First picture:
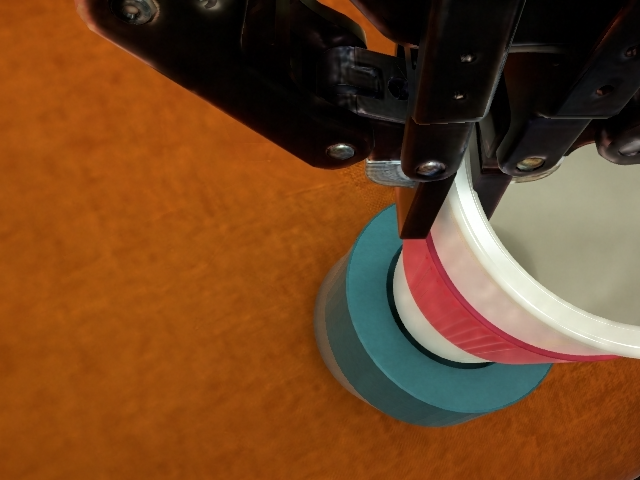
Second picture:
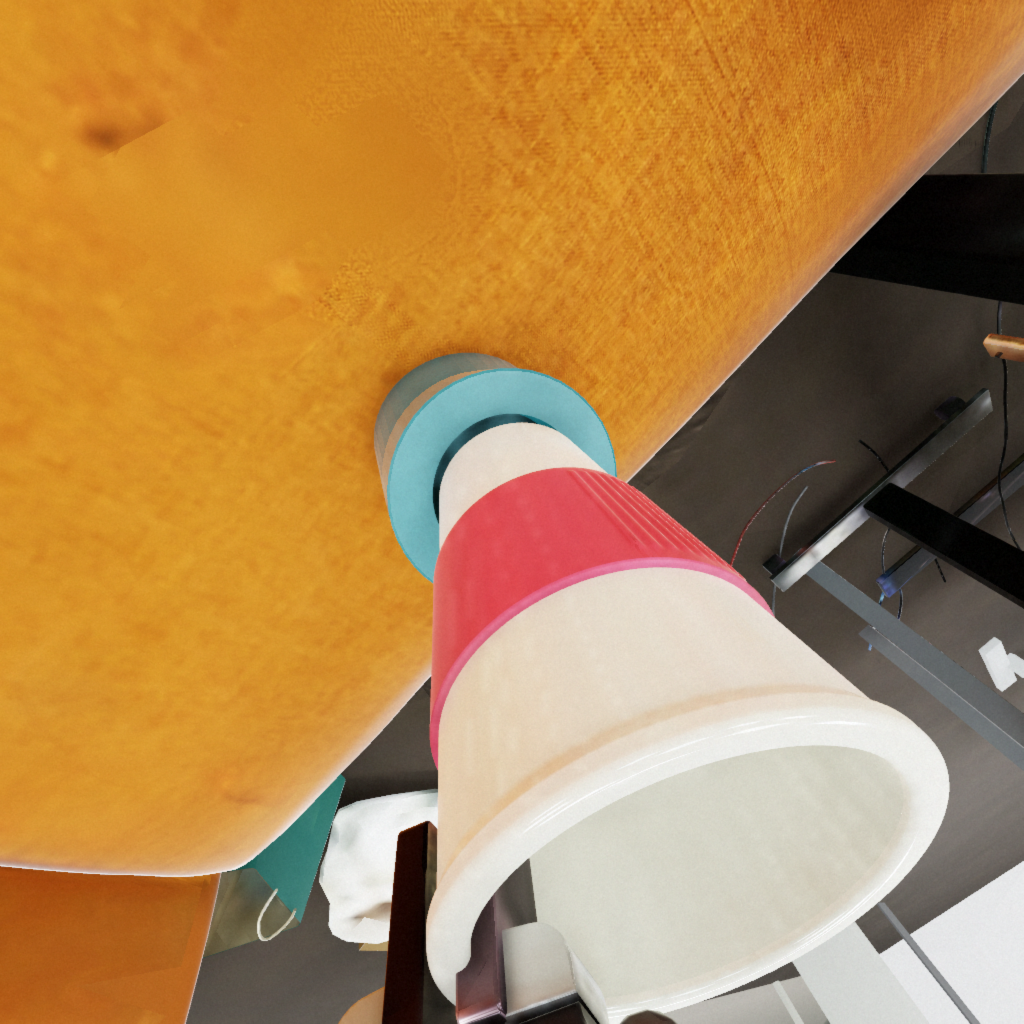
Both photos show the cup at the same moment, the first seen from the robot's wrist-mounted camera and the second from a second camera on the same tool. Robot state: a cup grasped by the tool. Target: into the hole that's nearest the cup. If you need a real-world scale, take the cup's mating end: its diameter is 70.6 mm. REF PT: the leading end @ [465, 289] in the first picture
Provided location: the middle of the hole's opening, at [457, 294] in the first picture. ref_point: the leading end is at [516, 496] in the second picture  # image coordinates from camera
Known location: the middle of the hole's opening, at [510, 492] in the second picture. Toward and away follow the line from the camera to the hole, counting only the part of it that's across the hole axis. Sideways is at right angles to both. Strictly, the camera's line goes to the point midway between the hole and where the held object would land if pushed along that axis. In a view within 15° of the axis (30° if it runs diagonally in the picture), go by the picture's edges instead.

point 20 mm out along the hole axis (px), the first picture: [475, 280]
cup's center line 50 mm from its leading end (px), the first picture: [497, 264]
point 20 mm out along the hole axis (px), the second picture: [524, 502]
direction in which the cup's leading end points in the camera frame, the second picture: [-0.18, -0.46, 0.87]
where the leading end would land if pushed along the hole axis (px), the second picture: [510, 492]
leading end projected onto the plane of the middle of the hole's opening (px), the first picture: [458, 295]

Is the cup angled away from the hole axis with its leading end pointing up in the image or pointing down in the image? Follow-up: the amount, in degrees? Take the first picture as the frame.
0°

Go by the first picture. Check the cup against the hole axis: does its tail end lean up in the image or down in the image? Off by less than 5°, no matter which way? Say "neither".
neither

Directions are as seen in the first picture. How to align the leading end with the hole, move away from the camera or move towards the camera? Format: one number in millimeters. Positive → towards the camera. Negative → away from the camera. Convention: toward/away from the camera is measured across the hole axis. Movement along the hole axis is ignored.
+0.2

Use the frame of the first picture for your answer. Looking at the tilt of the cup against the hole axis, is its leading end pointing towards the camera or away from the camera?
away

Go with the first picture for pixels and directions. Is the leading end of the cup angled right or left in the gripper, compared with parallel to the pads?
left

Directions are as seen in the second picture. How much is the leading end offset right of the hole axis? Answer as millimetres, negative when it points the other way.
+0.3
